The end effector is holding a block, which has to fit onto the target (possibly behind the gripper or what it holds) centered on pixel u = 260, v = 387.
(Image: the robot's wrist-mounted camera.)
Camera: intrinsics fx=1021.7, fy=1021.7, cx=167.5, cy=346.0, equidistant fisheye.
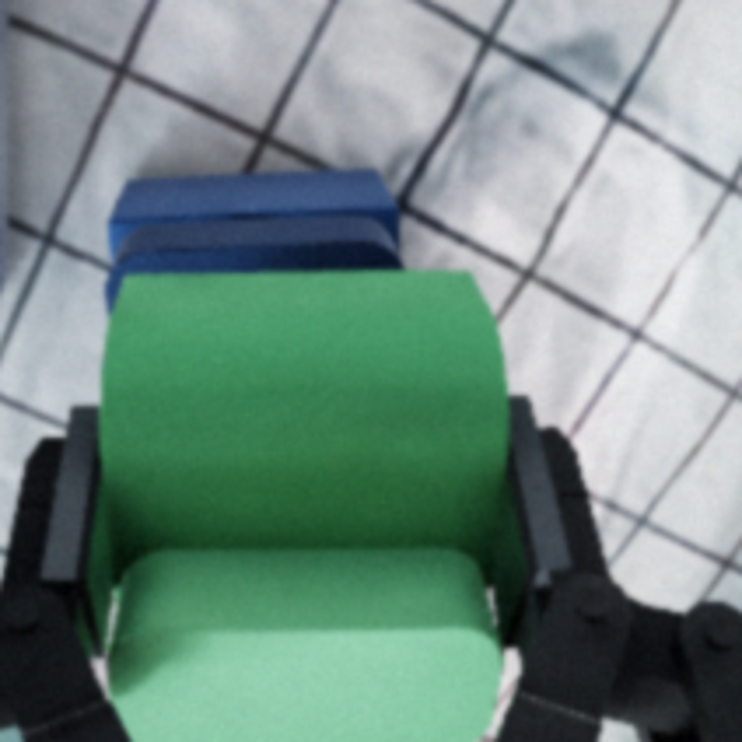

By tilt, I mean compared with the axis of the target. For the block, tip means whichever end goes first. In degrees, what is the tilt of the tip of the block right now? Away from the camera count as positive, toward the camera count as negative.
-1.7°
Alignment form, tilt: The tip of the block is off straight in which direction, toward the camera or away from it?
The tip is off straight by 1.7° toward the camera.
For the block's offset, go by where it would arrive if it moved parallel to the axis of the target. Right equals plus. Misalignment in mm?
7 mm
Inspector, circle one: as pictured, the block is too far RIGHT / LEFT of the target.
Right
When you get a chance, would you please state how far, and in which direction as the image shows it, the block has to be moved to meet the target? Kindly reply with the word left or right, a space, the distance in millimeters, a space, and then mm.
left 7 mm
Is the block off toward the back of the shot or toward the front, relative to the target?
Toward the back
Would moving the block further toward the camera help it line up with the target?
Yes
